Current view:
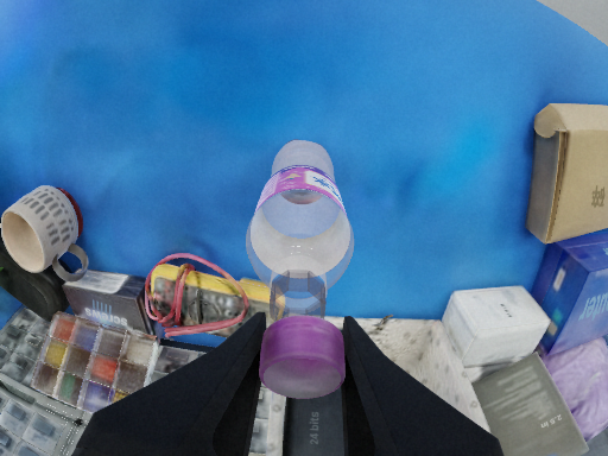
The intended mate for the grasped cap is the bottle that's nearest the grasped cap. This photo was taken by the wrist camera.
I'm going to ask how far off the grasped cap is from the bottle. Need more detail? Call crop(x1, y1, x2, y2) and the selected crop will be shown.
crop(210, 260, 360, 410)
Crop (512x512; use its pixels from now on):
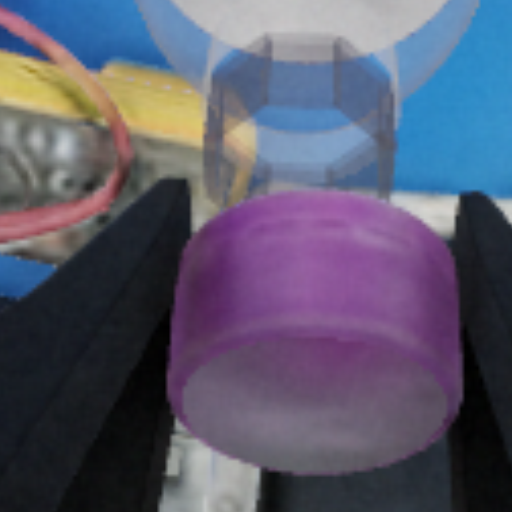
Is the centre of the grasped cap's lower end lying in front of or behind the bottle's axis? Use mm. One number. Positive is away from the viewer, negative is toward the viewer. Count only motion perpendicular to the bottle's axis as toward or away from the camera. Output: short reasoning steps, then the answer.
Leading end at (317, 281), bottle at (298, 172)
Gap along the axis ≈ 17.5 mm
Pushed straight on, it lands at (318, 175)
Its miss has a component of 1.9 px away from the viewer
Scale that way ≈ 6.03 px/mm
Offset = 1.9 / 6.03 = 0.3 mm
=> 0.3
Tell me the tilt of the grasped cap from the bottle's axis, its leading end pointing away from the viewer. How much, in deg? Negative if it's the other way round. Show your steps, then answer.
If it were straight, the grasped cap would be seen about 48° from end-on
It's seen about 51° from end-on
Its back end leans 51 - 48 = 3° away from the viewer, so its leading end points toward the viewer
=> -3
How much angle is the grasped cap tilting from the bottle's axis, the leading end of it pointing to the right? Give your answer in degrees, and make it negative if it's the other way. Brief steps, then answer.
Leading end at (317, 281)
10 mm back along its center line: (315, 355)
If it were straight, that would be at (316, 352)
The difference has a component of 1.1 px to the left
At about 9.83 px/mm, that's 1.1 / 9.83 = 0.1 mm
Its back end leans asin(0.1 / 10) = 1° that way, so its leading end points to the right
=> 1
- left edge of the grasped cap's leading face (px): (179, 275)
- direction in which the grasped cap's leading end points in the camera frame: [0.02, -0.50, 0.87]
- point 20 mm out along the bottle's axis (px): (295, 296)
